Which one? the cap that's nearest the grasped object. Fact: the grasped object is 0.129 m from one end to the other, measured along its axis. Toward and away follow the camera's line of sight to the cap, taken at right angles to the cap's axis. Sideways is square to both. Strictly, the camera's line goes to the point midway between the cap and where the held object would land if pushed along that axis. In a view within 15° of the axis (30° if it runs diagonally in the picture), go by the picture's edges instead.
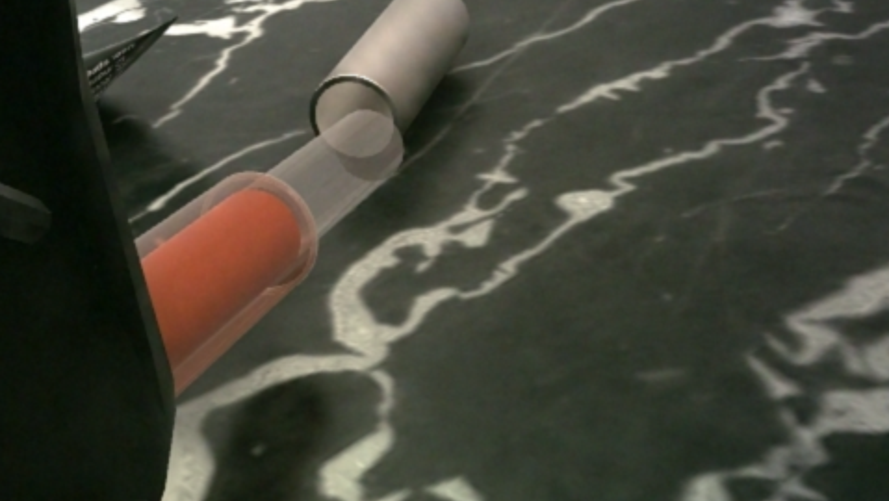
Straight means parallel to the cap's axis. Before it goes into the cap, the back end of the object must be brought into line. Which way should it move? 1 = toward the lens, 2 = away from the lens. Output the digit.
2
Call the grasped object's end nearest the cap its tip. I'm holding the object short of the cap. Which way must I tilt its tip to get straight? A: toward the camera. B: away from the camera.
A
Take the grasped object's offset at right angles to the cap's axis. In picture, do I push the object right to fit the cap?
No
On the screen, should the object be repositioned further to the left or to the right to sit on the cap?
It should be repositioned further to the left.
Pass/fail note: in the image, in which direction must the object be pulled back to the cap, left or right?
Left
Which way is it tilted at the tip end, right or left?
right
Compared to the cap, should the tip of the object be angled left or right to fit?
Left.
